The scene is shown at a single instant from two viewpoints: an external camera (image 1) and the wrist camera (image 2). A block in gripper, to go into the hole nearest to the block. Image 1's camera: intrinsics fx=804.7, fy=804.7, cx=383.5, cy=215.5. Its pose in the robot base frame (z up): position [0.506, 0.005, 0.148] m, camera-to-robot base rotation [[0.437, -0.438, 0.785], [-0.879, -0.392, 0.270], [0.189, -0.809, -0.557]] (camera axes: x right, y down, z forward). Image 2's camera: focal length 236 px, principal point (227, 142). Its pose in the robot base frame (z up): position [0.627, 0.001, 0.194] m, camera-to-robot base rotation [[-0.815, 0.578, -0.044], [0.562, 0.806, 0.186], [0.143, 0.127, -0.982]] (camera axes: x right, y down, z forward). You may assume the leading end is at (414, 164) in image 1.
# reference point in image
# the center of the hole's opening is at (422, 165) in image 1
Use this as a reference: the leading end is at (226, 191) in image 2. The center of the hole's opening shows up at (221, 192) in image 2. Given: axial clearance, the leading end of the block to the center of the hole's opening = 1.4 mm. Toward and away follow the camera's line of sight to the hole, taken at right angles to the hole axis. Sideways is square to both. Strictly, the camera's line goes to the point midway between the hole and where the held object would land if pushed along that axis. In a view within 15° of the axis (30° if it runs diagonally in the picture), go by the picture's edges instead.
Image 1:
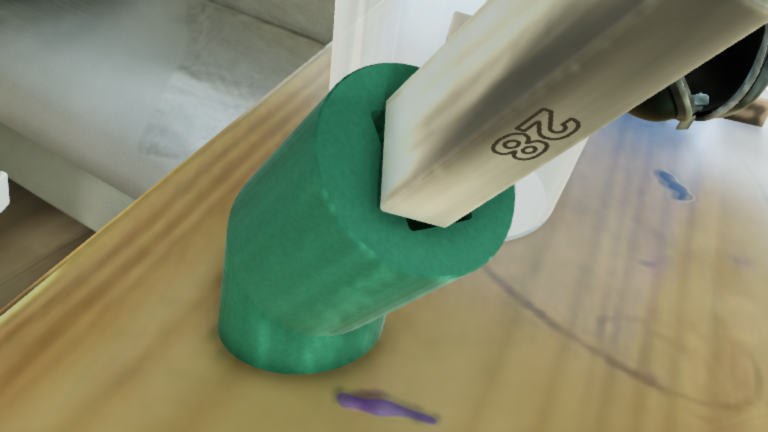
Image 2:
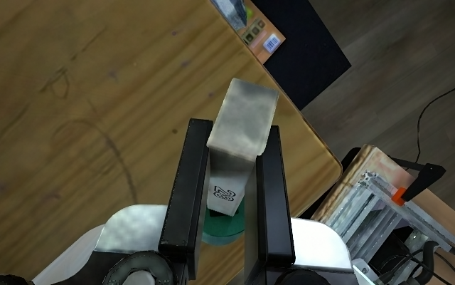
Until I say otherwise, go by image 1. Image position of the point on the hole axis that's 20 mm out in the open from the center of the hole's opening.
(479, 122)
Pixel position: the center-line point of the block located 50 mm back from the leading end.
(585, 26)
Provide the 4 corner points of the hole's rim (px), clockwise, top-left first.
(369, 111), (432, 104), (473, 219), (410, 232)
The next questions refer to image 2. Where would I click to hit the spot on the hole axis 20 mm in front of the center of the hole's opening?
(223, 180)
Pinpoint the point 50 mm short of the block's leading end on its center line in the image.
(236, 153)
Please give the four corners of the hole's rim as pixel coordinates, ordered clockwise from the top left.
(206, 172), (232, 169), (239, 214), (209, 217)
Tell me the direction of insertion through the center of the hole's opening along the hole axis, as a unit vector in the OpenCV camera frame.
[-0.06, 0.47, 0.88]
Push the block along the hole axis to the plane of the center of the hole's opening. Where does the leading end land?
(226, 191)
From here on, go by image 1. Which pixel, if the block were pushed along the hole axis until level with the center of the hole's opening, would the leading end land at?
(411, 166)
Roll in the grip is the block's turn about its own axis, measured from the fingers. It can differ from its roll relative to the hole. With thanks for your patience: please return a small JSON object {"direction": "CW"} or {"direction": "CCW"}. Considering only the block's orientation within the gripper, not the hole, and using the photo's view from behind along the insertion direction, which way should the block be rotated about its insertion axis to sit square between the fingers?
{"direction": "CCW"}
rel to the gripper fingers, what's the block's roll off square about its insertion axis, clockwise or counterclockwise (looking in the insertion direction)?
clockwise
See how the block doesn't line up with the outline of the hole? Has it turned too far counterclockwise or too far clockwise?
clockwise
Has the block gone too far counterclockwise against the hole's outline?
No
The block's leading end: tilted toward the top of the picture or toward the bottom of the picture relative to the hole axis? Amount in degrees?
down, 1°
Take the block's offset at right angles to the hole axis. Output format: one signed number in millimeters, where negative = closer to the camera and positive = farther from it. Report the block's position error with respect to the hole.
-2.4
